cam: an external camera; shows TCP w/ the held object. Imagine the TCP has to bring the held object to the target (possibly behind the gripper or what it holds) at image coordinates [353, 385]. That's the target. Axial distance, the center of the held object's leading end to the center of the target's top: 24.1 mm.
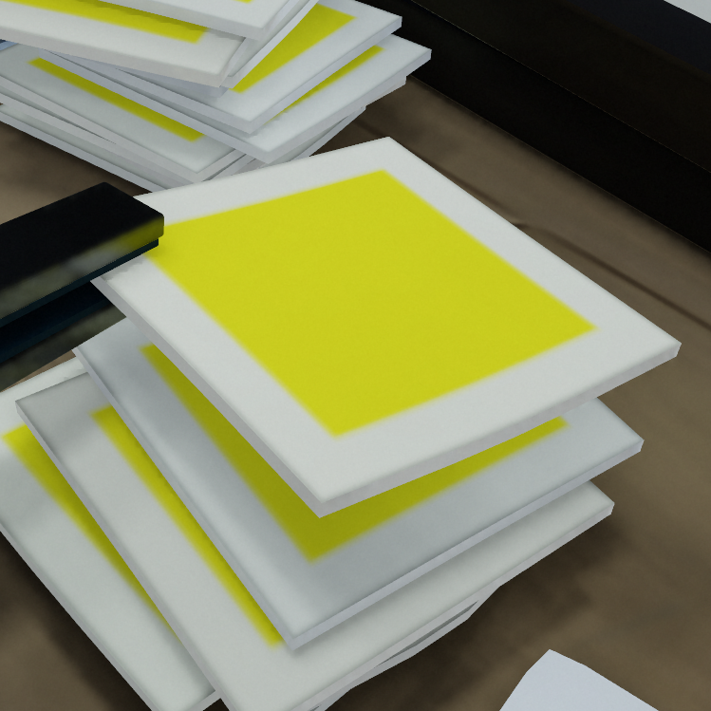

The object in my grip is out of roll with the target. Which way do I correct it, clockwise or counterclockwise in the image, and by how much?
Clockwise, by 3°.
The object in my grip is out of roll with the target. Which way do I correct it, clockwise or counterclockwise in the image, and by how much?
Clockwise, by 3°.
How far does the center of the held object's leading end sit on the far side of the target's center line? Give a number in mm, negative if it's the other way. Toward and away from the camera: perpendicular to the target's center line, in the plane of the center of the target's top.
+6.0
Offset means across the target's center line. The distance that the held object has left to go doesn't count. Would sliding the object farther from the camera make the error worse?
Yes
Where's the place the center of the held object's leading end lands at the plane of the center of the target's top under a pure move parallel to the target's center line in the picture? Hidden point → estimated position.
[349, 368]
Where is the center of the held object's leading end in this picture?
[356, 293]
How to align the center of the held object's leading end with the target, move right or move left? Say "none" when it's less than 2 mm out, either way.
none
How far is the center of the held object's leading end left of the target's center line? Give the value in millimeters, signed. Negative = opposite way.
+1.4
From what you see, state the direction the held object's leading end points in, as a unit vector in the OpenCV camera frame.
[-0.15, 0.77, 0.62]
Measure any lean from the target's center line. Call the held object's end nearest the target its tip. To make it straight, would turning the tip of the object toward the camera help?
No
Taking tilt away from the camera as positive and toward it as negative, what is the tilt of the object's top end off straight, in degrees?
+4°
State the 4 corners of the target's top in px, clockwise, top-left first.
[65, 334], [394, 217], [650, 438], [291, 640]
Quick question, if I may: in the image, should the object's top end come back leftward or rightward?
It should come back 3° leftward.
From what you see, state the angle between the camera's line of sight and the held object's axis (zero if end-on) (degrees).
54
